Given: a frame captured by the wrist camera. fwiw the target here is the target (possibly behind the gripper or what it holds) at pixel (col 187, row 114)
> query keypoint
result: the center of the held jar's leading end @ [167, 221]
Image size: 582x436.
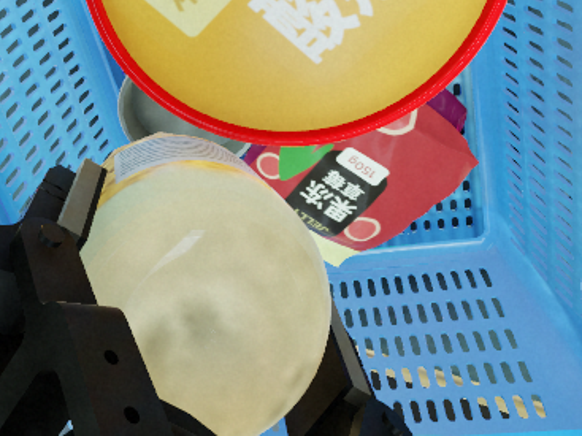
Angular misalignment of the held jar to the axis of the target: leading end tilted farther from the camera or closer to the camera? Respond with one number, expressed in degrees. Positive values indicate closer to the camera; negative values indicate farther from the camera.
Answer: -25
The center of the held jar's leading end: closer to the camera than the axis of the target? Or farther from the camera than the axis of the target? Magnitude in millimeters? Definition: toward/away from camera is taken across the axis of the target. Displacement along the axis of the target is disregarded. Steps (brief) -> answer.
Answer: Leading end at [167, 221], target at [187, 114]
Gap along the axis ≈ 82.4 mm
Pushed straight in, it lands at [192, 105]
Its miss has a component of 9.1 px closer to the camera
Scale that way ≈ 1.79 px/mm
Offset = 9.1 / 1.79 = 5.1 mm
Final answer: Closer, 5.1 mm
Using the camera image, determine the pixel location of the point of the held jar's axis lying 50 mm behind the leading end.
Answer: [186, 283]
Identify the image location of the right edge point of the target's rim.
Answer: [253, 128]
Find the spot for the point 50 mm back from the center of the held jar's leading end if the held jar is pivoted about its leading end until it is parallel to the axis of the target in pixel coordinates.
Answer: [141, 345]
